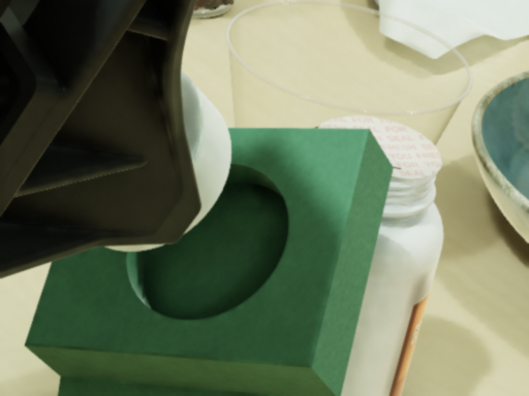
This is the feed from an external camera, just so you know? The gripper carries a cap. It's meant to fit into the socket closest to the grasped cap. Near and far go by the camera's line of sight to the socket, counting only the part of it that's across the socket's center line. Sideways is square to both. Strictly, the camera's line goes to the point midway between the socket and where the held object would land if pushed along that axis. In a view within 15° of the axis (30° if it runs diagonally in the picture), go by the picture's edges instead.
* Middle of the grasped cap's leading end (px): [148, 168]
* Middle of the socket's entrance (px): [206, 239]
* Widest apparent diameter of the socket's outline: 177 px
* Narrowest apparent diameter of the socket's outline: 139 px
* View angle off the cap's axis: 38°
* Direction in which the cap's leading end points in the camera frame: [0.37, 0.42, 0.83]
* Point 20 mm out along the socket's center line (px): [174, 202]
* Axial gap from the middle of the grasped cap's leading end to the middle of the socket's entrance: 36 mm
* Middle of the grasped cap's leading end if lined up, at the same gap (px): [147, 171]
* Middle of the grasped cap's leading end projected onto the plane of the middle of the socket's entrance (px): [207, 237]

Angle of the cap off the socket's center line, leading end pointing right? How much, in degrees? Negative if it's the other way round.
2

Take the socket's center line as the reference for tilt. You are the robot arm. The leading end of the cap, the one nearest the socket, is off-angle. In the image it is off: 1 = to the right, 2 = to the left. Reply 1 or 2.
1

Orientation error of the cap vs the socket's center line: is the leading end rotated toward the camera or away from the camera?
Away
